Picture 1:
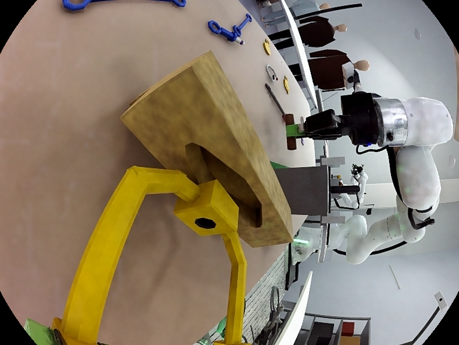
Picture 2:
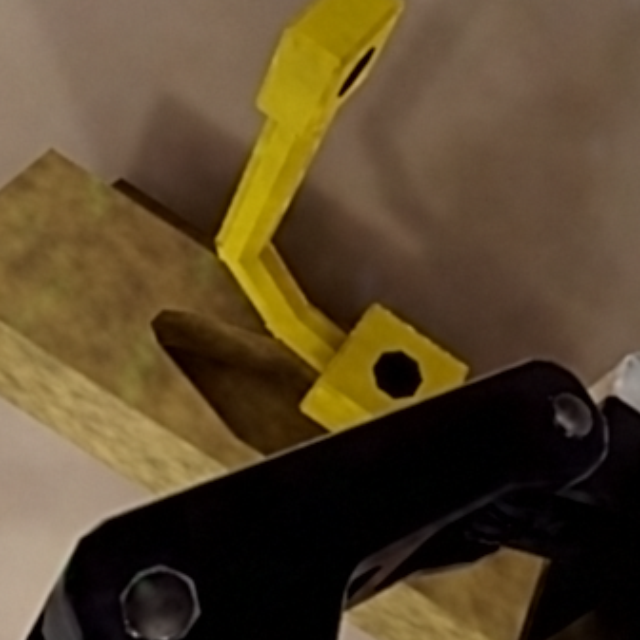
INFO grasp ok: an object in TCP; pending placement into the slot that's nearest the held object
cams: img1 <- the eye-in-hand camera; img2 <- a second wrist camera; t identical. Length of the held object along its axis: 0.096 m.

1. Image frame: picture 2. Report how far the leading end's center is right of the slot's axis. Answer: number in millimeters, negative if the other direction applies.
11

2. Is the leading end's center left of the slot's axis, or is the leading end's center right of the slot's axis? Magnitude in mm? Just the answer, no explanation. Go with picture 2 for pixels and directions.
Right, 11 mm

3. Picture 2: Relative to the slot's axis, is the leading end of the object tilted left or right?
Left

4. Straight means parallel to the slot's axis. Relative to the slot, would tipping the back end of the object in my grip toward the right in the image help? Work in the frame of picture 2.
No

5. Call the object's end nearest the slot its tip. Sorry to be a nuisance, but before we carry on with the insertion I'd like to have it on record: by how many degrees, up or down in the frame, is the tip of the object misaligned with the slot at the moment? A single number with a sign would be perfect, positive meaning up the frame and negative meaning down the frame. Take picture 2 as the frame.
+3°

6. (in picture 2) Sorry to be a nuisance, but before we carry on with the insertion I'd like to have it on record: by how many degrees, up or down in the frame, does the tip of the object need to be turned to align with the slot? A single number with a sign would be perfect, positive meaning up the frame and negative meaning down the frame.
-3°

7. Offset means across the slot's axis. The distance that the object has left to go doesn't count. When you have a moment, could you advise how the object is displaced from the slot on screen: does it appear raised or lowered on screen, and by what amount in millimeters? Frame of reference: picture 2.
Raised, 6 mm

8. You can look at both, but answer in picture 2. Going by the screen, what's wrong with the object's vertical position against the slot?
It's high

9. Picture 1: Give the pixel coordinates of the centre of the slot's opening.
(232, 197)

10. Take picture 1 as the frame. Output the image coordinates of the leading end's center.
(210, 198)

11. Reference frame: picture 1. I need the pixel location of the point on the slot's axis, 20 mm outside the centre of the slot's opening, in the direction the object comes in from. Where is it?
(229, 229)

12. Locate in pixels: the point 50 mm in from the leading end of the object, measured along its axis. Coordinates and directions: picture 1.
(193, 290)

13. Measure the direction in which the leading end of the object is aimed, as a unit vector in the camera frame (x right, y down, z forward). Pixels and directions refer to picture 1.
[0.09, -0.69, 0.72]

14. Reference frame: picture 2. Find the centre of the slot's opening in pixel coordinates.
(317, 421)

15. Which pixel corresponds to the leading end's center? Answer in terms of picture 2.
(373, 401)

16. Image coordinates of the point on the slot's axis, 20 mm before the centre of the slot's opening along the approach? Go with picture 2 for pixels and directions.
(341, 383)

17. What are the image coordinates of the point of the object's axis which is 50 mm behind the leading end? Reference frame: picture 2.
(459, 306)

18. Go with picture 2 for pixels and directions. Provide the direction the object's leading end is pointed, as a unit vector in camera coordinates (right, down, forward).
[-0.43, 0.51, 0.74]

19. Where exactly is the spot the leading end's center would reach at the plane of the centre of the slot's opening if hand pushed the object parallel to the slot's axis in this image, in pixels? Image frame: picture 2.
(369, 406)

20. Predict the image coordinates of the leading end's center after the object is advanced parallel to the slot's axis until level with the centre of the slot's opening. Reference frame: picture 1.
(211, 193)

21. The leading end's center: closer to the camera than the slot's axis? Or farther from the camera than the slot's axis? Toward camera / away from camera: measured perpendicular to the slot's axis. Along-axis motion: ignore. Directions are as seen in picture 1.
Closer

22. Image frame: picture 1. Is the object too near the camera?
Yes
